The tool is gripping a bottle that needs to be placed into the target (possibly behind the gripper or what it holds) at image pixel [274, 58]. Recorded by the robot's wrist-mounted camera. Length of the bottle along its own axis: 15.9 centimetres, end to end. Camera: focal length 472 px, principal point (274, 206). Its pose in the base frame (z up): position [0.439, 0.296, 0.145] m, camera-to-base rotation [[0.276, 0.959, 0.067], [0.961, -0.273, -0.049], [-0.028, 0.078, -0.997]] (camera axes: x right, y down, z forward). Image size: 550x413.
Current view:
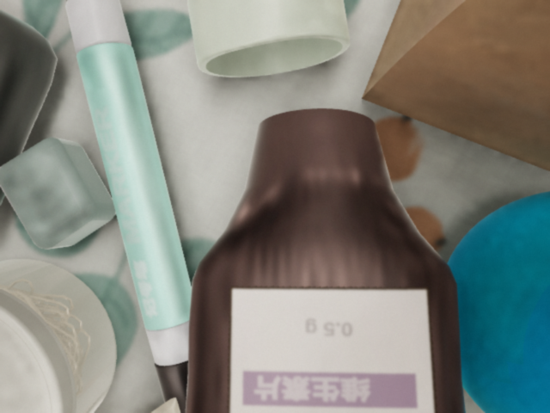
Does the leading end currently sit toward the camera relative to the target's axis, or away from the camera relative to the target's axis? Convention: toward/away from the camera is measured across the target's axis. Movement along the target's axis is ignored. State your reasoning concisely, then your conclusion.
Leading end at (316, 130), target at (274, 58)
Gap along the axis ≈ 19.5 mm
Pushed straight in, it lands at (306, 58)
Its miss has a component of 4.3 px away from the camera
Scale that way ≈ 0.86 px/mm
Offset = 4.3 / 0.86 = 5.0 mm
So: Away
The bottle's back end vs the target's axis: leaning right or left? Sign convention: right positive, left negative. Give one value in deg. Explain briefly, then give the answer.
Leading end at (316, 130)
50 mm back along its center line: (316, 319)
If it were straight, that would be at (340, 309)
The difference has a component of 25.6 px left
At about 3.77 px/mm, that's 25.6 / 3.77 = 6.8 mm
Its back end leans asin(6.8 / 50) = 8° that way, so its leading end points right
So: -8
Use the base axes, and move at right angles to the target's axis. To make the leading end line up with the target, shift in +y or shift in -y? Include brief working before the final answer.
Move right ≈ -8.5 mm, along [0.14, 0.99, 0.04]
Move away from the camera ≈ -5.0 mm, along [0.00, 0.04, -1.00]
y: -8.5 × 0.99 + -5.0 × 0.04 = -8.6 mm
So: -y
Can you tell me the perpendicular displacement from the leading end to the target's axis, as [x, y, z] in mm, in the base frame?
[-1.2, -8.6, 4.7]
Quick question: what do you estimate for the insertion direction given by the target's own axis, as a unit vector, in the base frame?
[-0.99, 0.14, 0.00]
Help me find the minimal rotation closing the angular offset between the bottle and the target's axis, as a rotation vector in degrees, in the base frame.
[2, 15, 8]
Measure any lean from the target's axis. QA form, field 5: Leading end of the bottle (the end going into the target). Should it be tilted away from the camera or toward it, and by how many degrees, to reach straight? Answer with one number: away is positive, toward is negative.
-16°
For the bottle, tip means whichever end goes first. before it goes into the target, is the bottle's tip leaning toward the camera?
no
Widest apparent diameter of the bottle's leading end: 120 px
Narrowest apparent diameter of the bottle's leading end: 42 px
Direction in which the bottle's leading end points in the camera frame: [0.02, -0.98, 0.19]
